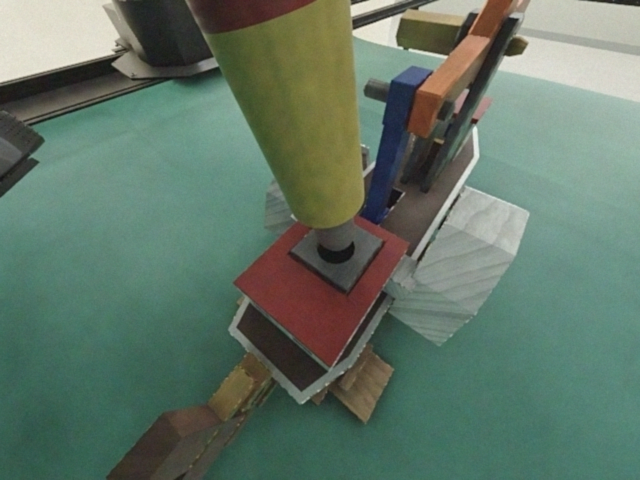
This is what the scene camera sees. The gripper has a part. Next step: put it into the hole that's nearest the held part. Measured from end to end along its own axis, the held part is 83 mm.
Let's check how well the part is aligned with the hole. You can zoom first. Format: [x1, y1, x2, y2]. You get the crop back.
[230, 90, 420, 280]
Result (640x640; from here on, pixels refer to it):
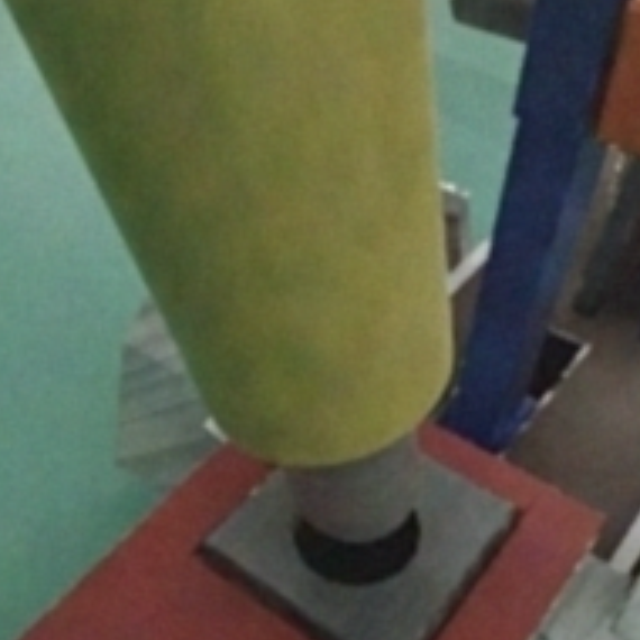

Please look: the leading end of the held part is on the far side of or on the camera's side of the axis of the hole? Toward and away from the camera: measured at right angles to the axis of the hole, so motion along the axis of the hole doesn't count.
Far side

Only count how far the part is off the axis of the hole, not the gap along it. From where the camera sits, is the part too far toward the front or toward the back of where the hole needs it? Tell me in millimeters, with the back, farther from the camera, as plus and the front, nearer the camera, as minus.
+1.9 mm

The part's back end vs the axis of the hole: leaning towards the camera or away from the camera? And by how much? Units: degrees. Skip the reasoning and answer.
1.8 degrees towards

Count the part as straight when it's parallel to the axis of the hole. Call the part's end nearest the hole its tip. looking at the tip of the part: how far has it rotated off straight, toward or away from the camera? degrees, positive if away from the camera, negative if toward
+1.8°

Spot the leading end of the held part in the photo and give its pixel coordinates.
(361, 497)

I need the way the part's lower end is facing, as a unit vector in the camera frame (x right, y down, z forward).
[0.22, 0.54, 0.81]

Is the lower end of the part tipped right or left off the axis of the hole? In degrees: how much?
11.2 degrees right

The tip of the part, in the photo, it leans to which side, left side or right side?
right

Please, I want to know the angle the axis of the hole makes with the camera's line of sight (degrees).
32.4

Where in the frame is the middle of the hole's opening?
(356, 528)

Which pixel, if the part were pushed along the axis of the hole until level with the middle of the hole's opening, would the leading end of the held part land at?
(360, 515)

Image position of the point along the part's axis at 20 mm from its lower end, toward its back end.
(327, 374)

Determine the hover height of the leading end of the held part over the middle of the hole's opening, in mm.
3.7

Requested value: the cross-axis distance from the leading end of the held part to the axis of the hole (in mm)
1.9
